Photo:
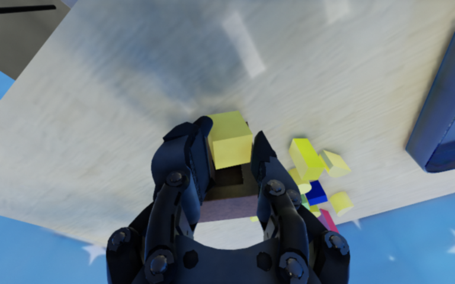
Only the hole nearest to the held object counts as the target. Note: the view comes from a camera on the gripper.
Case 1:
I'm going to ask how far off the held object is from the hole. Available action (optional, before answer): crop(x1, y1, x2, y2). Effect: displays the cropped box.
crop(170, 110, 280, 220)
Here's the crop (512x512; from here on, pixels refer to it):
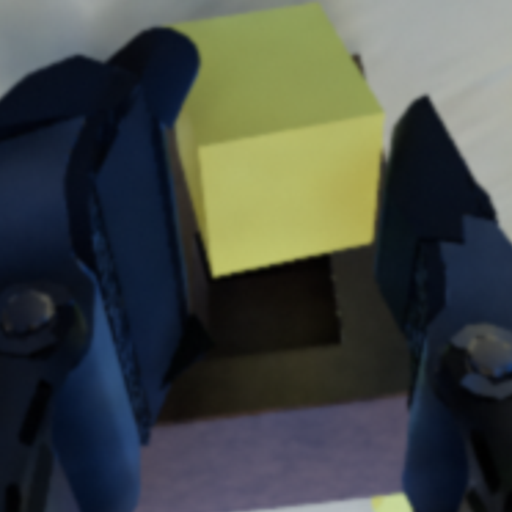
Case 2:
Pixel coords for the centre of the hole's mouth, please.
(262, 283)
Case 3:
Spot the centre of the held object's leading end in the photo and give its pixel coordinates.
(269, 194)
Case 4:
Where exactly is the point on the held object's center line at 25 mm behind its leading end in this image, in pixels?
(266, 82)
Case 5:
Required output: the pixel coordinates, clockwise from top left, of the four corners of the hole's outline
(193, 233), (324, 215), (343, 343), (190, 362)
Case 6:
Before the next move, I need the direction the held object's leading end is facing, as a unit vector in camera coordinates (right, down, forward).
[0.02, 0.74, 0.67]
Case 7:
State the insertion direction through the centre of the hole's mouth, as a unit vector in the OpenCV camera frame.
[0.14, 0.75, 0.65]
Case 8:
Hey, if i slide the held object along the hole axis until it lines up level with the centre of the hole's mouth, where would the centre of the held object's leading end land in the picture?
(285, 280)
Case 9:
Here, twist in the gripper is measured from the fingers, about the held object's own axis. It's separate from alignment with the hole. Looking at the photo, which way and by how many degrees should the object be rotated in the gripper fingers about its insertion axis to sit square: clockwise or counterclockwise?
clockwise, 17°
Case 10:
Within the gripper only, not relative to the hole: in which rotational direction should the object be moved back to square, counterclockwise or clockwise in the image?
Clockwise
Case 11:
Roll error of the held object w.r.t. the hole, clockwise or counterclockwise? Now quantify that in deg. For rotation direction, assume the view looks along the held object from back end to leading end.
Counterclockwise, 12 degrees
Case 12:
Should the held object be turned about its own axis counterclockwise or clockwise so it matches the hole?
Clockwise
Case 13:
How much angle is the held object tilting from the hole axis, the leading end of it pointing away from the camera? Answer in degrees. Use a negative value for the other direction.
2
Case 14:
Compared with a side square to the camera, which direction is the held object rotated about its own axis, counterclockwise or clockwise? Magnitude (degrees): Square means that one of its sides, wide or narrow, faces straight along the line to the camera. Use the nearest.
Counterclockwise, 14 degrees
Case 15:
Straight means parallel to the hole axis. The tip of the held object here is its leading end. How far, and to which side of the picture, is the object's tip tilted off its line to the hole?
7° to the left
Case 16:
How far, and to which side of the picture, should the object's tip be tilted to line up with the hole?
7° to the right
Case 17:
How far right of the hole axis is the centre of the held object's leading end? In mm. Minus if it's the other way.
4.7
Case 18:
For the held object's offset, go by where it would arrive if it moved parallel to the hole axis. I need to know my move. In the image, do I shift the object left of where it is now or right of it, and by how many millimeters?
Left of it, 4.7 mm
